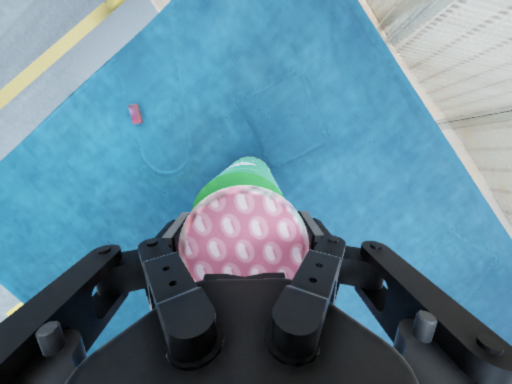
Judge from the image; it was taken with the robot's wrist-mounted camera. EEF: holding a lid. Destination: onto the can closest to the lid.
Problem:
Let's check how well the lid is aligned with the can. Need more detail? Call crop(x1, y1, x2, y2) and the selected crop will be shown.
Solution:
crop(120, 120, 330, 330)
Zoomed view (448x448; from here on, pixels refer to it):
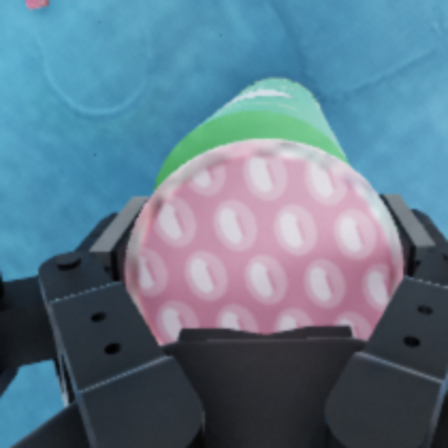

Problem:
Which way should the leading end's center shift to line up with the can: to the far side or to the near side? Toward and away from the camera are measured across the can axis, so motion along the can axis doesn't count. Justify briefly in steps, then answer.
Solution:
Leading end at (266, 273), can at (257, 216)
Gap along the axis ≈ 32.2 mm
Pushed straight on, it lands at (269, 231)
Its miss has a component of 14.1 px to the far side
Scale that way ≈ 2.96 px/mm
Offset = 14.1 / 2.96 = 4.8 mm
So: near side

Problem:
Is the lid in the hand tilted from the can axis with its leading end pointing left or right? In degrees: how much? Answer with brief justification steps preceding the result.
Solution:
Leading end at (266, 273)
10 mm back along its center line: (265, 290)
If it were straight, that would be at (264, 290)
The difference has a component of 1.1 px right
At about 4.21 px/mm, that's 1.1 / 4.21 = 0.3 mm
Its rear end leans asin(0.3 / 10) = 2° that way, so its leading end points left
So: 2 deg left

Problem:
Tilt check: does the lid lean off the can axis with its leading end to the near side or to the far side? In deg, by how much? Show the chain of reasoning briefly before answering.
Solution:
Leading end at (266, 273)
10 mm back along its center line: (265, 290)
If it were straight, that would be at (264, 290)
The difference has a component of 0.4 px to the near side
At about 3.95 px/mm, that's 0.4 / 3.95 = 0.1 mm
Its rear end leans asin(0.1 / 10) = 1° that way, so its leading end points to the far side
So: 1 deg to the far side

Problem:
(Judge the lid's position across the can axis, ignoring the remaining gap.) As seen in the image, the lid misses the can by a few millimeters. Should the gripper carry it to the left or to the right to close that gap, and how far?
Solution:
To the left, 4.7 mm

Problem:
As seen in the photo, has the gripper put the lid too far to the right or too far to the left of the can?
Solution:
It has put it too far to the right.
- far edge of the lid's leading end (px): (250, 395)
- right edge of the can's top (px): (362, 229)
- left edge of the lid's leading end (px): (129, 258)
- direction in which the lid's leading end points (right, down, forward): [-0.04, -0.16, 0.99]
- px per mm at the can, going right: 3.1
